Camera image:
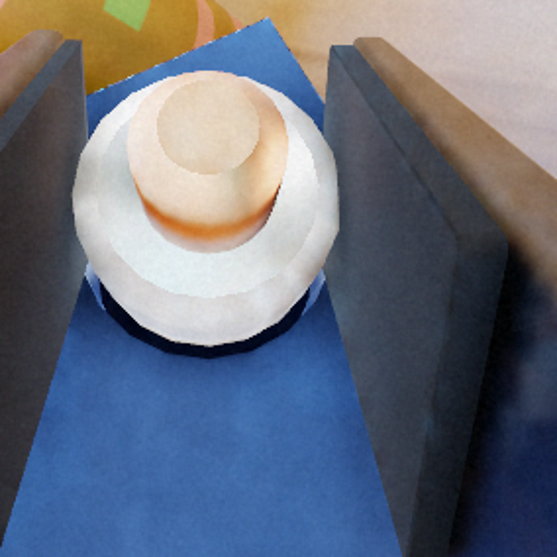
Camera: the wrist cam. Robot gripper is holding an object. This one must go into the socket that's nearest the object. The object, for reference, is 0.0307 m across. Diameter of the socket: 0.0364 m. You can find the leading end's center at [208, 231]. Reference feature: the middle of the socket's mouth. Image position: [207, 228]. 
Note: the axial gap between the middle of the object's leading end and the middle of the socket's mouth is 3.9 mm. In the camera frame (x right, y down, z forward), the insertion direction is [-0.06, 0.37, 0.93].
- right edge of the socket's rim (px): [334, 233]
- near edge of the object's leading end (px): [203, 346]
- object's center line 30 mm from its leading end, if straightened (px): [212, 139]
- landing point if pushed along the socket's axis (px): [208, 239]
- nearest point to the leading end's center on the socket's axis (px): [208, 219]
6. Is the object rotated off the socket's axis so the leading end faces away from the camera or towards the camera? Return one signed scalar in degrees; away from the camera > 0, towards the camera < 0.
3
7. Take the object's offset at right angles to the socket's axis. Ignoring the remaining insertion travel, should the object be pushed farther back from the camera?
Yes.
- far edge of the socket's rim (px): [213, 114]
